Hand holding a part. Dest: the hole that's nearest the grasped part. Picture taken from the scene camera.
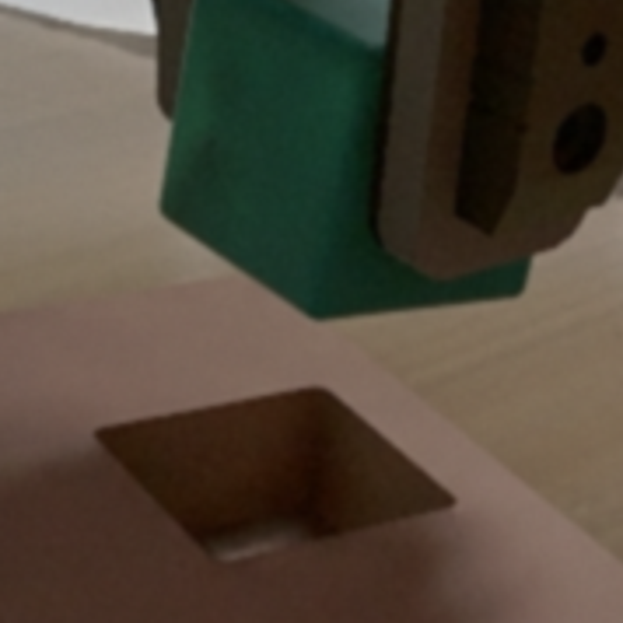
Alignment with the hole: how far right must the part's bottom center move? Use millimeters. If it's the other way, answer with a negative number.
-4.6
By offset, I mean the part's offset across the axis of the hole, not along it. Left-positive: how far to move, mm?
4.6 mm
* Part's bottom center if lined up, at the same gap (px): (292,262)
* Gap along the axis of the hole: 22.7 mm
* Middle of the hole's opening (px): (273,466)
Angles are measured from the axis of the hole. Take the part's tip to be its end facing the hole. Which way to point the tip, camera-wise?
Away from the camera.
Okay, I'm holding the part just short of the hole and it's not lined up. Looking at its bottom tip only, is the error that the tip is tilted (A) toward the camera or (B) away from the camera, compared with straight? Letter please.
A
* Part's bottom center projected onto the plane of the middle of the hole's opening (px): (319,462)
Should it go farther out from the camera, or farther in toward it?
Farther in toward the camera, 1.9 mm.
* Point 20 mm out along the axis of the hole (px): (289,288)
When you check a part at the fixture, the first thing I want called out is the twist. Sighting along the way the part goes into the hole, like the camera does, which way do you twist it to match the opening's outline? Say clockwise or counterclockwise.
clockwise
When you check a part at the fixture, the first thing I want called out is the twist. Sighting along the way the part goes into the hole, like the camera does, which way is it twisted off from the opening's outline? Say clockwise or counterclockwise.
counterclockwise
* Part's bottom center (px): (340,259)
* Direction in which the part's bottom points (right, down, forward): [-0.21, 0.88, 0.42]
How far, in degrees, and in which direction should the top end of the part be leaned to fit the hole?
6° to the left
